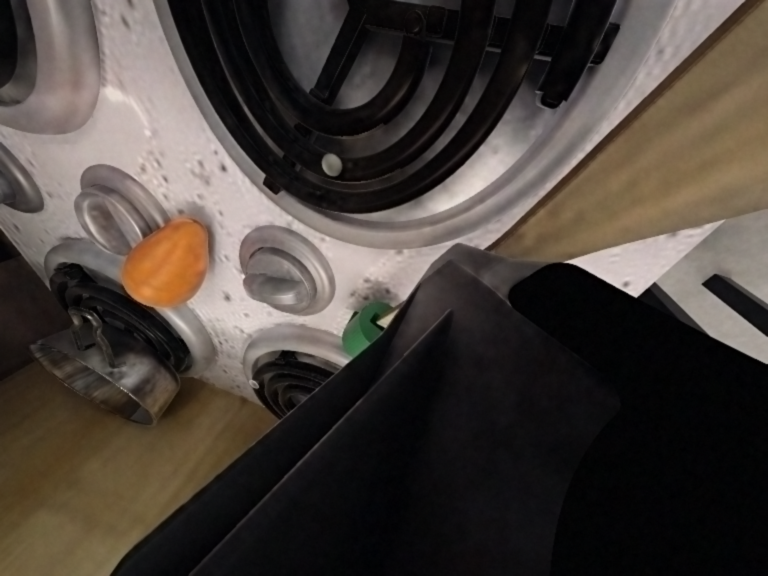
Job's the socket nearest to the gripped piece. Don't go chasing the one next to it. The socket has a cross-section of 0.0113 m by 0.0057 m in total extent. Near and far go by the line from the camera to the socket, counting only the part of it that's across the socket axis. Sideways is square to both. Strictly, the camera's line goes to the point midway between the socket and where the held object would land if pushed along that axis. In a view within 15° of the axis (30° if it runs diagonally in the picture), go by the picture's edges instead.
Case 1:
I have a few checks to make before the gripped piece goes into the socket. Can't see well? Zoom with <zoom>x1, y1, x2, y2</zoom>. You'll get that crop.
<zoom>340, 270, 440, 370</zoom>
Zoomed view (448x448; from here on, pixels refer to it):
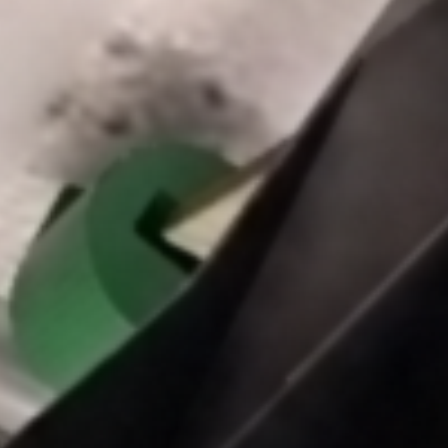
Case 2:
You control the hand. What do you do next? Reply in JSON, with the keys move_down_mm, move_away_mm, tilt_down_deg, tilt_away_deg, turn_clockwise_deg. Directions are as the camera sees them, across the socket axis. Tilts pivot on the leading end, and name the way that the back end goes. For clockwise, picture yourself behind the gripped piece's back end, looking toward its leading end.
{"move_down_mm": -0.4, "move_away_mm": -0.1, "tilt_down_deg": -3, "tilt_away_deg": 8, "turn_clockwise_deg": 10}
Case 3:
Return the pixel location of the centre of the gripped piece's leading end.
(199, 242)
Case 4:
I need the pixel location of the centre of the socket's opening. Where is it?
(190, 244)
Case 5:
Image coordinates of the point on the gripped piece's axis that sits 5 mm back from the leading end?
(219, 231)
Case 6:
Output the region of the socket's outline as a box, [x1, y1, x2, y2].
[130, 187, 248, 302]
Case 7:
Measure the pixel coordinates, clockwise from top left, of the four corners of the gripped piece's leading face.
(171, 210), (238, 248), (227, 273), (159, 235)
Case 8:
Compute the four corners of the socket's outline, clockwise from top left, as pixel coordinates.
(159, 187), (248, 258), (221, 302), (130, 229)
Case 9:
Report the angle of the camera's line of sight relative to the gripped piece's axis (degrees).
25
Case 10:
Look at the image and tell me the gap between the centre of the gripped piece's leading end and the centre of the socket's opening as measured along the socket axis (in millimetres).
1.4
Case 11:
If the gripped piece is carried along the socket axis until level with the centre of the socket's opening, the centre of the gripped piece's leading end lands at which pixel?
(193, 246)
